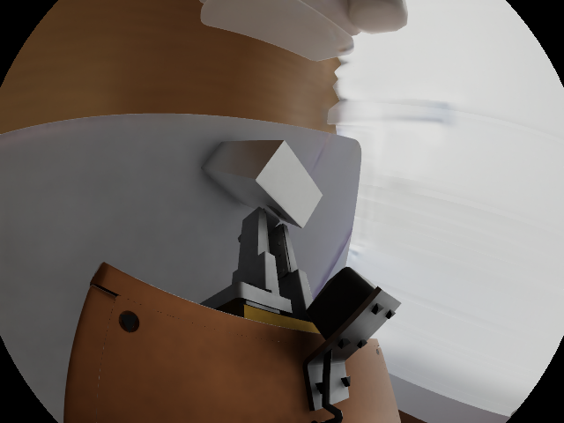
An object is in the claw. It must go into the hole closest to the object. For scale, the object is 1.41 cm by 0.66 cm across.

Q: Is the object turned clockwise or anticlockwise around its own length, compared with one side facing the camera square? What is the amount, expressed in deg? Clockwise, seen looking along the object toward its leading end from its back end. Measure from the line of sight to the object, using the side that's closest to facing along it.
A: clockwise, 35°

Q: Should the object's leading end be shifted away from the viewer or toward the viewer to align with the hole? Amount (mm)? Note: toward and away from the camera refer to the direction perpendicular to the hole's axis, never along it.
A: Can't tell exactly from this view: somewhere between 2.0 mm toward and 13.0 mm away. I'd look again from closer, or from another side.

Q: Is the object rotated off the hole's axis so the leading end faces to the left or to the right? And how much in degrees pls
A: right, 9°

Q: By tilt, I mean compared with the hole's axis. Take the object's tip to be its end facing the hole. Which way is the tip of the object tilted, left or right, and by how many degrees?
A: Right, 9 degrees

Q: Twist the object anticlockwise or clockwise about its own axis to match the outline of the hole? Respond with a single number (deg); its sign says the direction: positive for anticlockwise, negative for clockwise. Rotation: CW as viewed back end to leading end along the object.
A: -9

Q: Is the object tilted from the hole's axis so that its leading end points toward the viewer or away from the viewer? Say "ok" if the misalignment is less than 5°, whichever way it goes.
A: toward

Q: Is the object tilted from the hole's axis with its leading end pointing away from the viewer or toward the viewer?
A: toward

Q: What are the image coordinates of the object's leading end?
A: (272, 215)

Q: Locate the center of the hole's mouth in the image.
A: (277, 212)

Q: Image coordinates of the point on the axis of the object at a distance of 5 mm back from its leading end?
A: (267, 220)

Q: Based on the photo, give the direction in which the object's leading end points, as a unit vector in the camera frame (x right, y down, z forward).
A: [0.66, -0.74, -0.14]

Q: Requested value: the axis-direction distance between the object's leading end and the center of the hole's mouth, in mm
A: 3.7 mm

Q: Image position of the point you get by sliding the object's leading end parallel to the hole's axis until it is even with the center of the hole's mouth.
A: (275, 210)
